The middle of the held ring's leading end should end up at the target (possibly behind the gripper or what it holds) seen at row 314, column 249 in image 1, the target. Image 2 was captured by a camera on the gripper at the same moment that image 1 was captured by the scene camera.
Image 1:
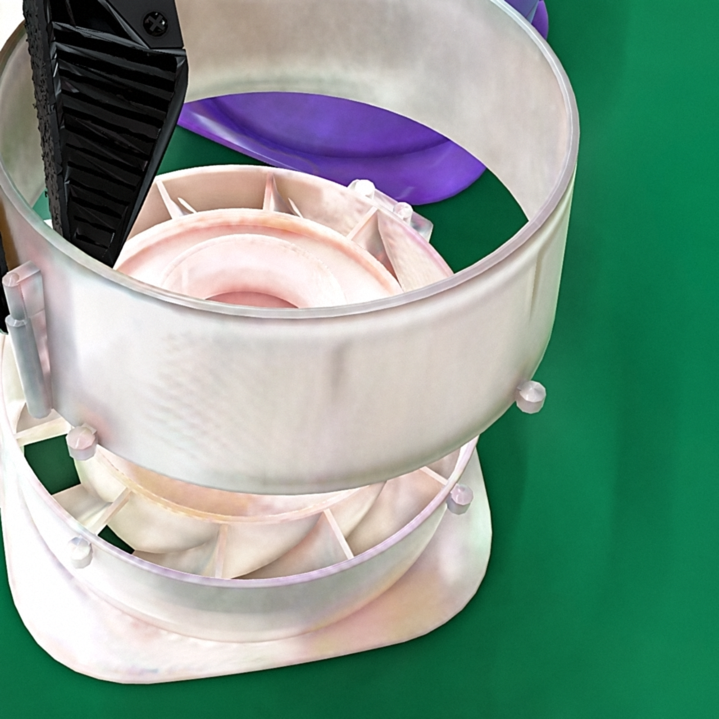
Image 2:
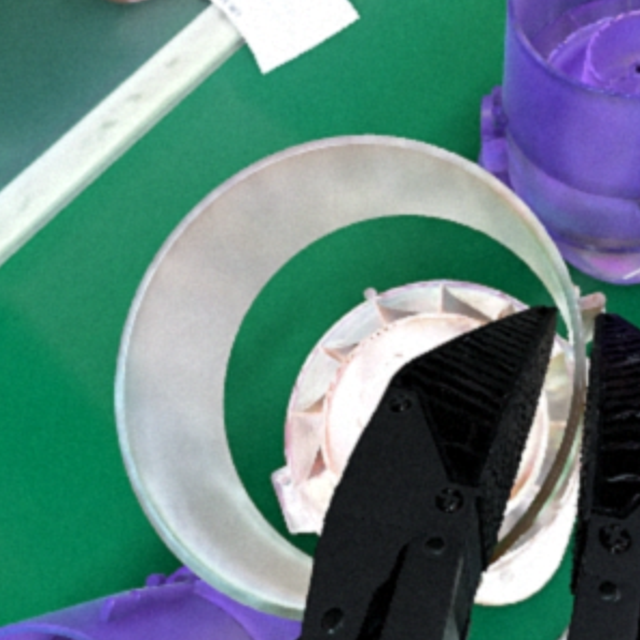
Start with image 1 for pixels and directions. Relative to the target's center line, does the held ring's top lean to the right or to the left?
Left

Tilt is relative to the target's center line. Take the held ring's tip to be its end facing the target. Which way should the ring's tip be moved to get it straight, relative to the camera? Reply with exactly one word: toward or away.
away

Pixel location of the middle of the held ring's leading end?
[282, 263]

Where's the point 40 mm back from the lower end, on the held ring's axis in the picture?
[286, 129]

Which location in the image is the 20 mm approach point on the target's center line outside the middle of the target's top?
[253, 267]

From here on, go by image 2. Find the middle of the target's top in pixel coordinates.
[421, 408]

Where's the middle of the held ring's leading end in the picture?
[389, 386]

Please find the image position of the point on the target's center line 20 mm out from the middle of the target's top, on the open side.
[408, 395]

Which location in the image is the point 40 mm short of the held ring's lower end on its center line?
[344, 365]

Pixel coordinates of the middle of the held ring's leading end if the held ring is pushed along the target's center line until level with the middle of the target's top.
[405, 401]

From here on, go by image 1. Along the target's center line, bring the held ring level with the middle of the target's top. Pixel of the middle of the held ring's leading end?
[277, 314]
